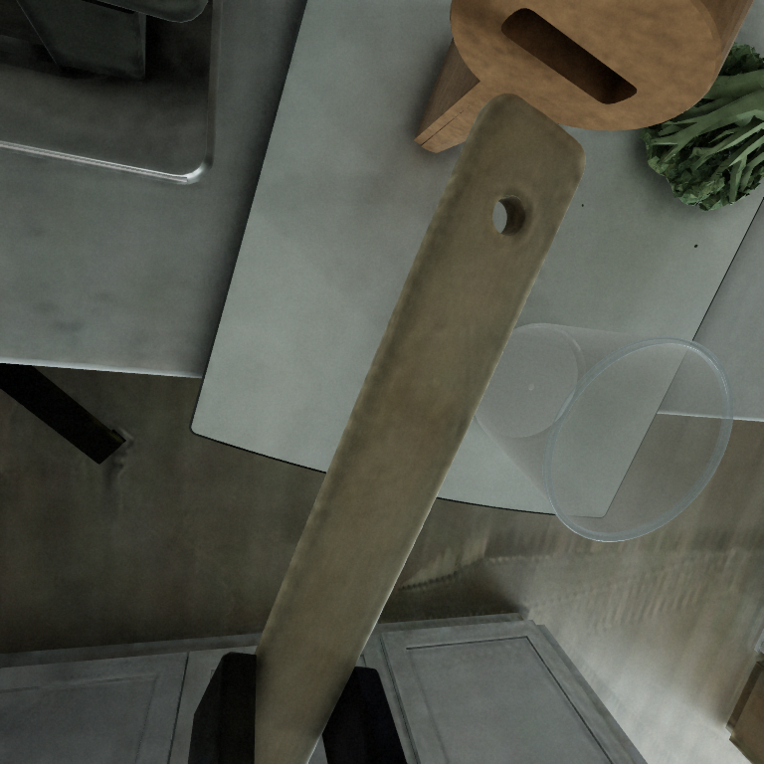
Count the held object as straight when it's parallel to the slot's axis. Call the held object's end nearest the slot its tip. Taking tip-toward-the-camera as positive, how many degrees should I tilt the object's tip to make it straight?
4 degrees
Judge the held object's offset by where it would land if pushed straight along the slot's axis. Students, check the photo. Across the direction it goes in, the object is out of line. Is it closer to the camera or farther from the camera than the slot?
Farther
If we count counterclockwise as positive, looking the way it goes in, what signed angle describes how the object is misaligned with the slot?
-3°
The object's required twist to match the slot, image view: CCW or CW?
CCW
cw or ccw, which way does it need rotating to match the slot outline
ccw
